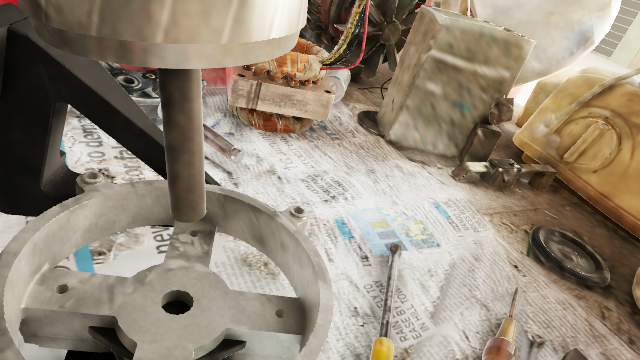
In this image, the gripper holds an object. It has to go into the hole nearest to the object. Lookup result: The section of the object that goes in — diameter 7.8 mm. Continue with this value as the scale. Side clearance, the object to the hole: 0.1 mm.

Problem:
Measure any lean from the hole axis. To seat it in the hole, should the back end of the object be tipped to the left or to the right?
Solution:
right
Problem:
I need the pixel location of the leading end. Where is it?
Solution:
(188, 212)
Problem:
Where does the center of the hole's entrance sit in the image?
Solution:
(177, 302)
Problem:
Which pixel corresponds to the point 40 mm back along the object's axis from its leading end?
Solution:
(177, 33)
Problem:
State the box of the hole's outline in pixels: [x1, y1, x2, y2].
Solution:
[161, 290, 193, 314]
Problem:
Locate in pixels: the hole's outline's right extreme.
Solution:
(193, 302)
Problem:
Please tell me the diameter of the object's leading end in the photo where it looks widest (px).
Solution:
36 px
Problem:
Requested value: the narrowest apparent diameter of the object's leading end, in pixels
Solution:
20 px
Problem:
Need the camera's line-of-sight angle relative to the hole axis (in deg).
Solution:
40.4 degrees
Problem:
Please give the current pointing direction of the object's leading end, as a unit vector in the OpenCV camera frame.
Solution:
[-0.11, 0.84, 0.53]
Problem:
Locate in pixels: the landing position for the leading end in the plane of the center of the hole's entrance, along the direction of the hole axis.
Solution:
(175, 301)
